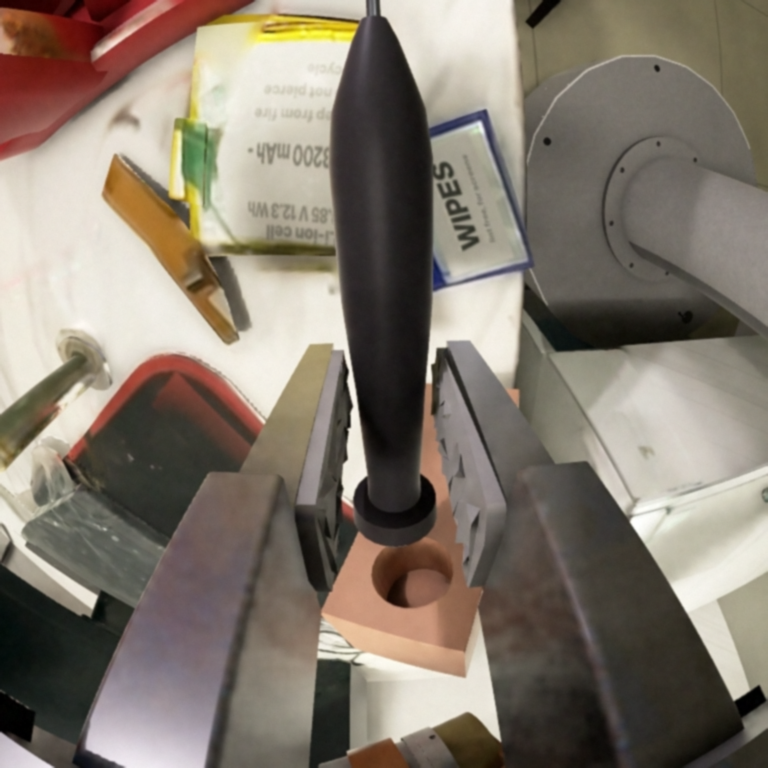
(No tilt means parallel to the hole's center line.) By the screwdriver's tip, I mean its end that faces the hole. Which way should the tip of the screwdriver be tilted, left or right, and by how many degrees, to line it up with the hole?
Right, 9.0 degrees
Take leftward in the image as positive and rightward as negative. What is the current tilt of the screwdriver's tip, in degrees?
9.0°
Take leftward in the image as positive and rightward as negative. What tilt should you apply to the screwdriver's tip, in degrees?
-9.0°
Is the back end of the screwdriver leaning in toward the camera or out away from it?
away
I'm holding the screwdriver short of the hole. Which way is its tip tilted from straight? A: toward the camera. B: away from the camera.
A
